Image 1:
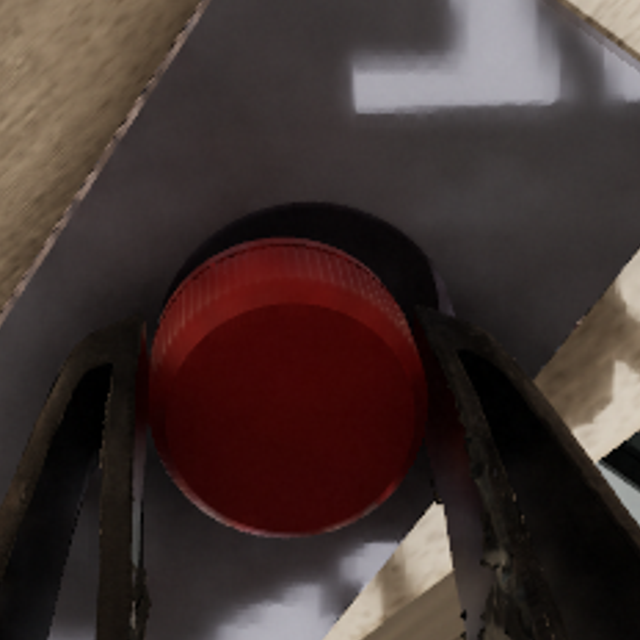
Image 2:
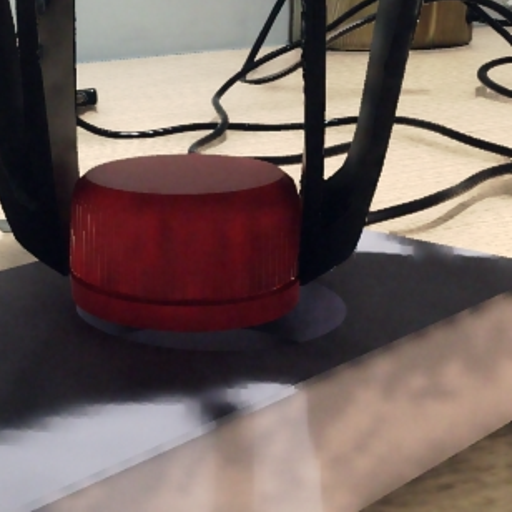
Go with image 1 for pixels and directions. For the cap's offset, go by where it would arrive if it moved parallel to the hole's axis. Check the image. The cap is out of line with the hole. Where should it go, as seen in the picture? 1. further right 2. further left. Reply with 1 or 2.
1
